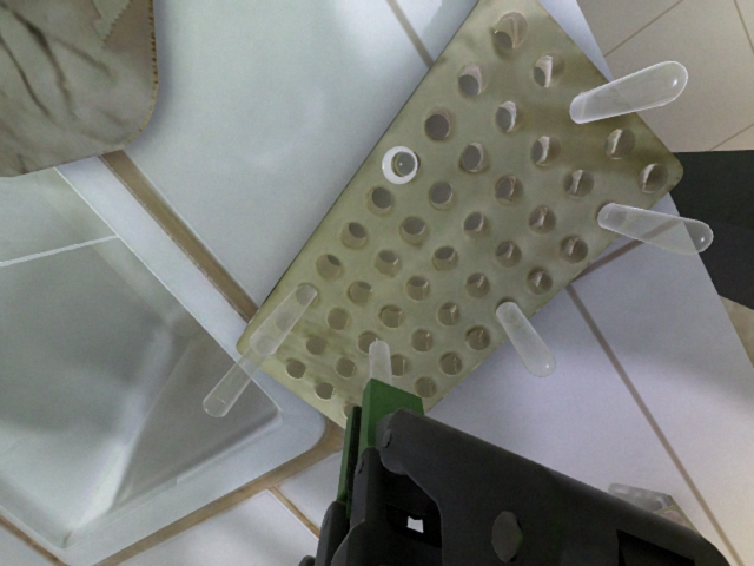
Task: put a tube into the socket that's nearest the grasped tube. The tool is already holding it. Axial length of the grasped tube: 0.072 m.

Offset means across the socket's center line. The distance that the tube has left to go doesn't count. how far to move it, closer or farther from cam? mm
closer, 1.1 mm

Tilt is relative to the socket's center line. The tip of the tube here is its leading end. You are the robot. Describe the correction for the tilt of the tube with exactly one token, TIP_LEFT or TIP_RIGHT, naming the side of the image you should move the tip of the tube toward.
TIP_RIGHT

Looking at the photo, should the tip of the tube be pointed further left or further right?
It should be pointed further right.

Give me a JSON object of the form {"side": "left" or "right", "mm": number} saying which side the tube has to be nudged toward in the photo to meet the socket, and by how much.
{"side": "left", "mm": 6.1}

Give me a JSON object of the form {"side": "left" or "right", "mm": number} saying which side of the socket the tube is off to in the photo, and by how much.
{"side": "right", "mm": 6.1}

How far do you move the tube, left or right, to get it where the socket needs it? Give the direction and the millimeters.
6.1 mm left
